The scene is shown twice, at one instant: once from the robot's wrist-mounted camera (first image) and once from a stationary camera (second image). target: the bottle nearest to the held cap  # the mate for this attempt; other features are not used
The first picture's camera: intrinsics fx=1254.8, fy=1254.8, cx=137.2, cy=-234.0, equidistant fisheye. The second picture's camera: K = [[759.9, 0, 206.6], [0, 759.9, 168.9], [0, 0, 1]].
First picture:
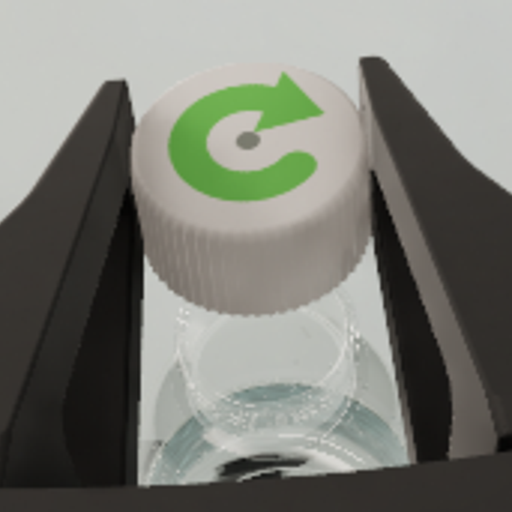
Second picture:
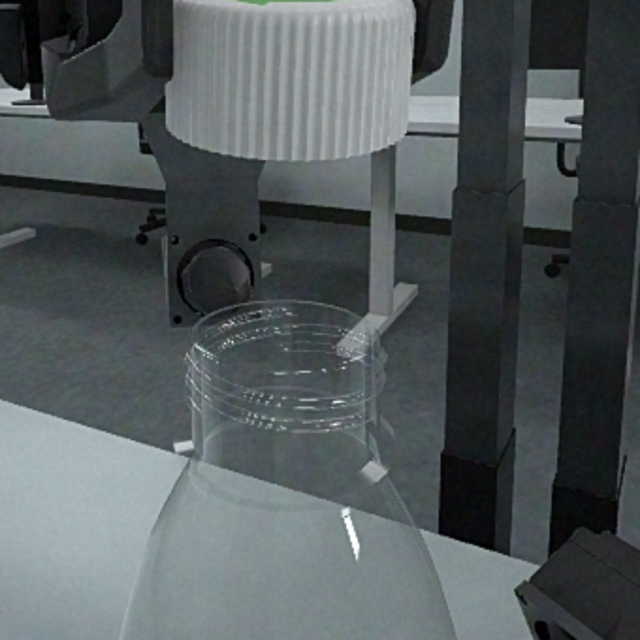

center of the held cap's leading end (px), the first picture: [256, 222]
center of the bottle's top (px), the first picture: [265, 329]
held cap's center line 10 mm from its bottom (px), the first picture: [251, 175]
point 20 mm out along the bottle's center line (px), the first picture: [260, 273]
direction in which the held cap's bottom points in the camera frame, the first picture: [0.12, 0.86, 0.50]
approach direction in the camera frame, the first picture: [0.12, 0.76, 0.64]
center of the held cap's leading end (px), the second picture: [284, 121]
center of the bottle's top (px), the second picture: [283, 331]
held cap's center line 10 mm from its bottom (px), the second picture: [286, 46]
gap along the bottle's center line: 30.5 mm
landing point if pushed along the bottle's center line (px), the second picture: [286, 338]
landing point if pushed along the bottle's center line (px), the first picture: [265, 314]
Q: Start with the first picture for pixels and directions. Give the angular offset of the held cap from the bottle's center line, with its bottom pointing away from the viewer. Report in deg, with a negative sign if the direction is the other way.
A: -10
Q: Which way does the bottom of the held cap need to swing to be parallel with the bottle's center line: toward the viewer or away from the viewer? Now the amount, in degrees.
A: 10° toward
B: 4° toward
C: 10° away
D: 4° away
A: C
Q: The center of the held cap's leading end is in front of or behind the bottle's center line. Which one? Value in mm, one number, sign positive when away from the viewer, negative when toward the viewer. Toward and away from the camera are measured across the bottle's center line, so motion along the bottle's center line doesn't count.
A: 2.7
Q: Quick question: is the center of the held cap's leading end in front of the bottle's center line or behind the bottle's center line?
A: behind
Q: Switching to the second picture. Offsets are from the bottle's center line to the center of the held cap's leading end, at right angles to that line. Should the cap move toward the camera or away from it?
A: away
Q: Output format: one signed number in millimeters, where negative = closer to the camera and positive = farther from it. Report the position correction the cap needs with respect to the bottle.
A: 2.6
